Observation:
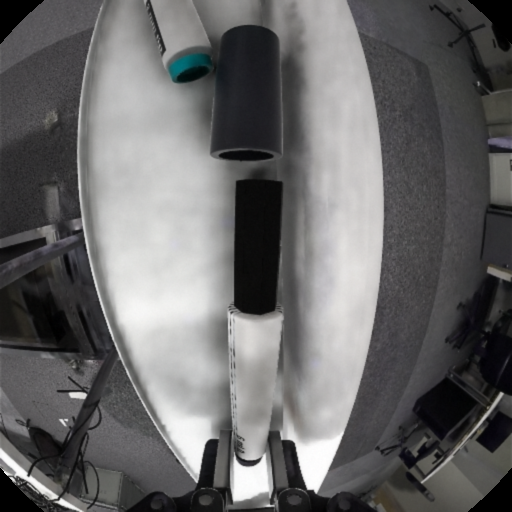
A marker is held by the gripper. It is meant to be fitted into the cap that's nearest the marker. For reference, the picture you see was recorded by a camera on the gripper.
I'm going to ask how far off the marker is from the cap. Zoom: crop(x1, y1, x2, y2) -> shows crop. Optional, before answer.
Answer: crop(160, 110, 380, 330)
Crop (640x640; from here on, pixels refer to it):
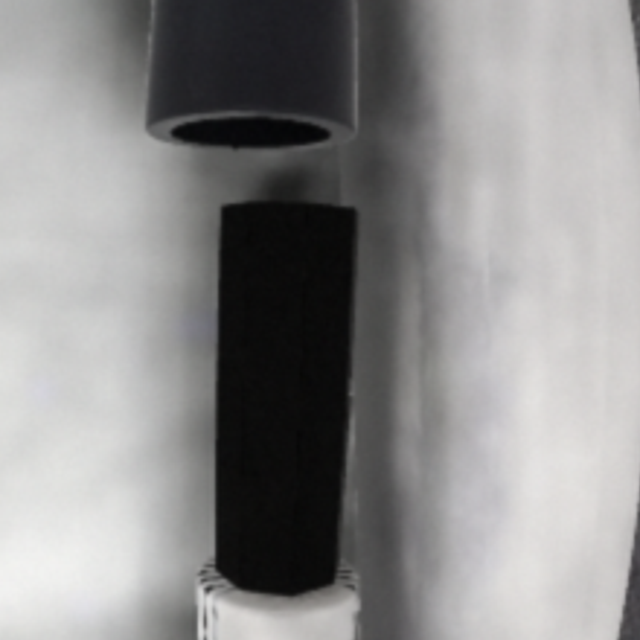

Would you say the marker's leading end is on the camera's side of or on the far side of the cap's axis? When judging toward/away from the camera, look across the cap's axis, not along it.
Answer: far side

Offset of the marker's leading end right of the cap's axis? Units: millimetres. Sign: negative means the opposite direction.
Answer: 4.0

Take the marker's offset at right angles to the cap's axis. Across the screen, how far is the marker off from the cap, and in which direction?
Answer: 4.0 mm to the right

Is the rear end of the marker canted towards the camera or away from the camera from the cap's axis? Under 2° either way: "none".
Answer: none

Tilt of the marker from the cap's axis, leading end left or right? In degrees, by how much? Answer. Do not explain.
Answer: 1° right

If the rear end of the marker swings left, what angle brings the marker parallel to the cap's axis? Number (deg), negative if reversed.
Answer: -1

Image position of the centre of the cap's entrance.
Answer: [250, 130]

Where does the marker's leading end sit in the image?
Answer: [291, 208]

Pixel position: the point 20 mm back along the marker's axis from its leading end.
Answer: [284, 408]

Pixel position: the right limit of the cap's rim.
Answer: [332, 132]

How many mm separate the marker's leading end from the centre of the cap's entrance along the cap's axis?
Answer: 7.4 mm

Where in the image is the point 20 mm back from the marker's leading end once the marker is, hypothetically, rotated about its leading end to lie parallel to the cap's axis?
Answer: [286, 407]

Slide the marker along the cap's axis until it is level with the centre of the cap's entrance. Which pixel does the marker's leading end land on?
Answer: [292, 135]

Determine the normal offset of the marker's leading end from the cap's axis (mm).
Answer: 4.7
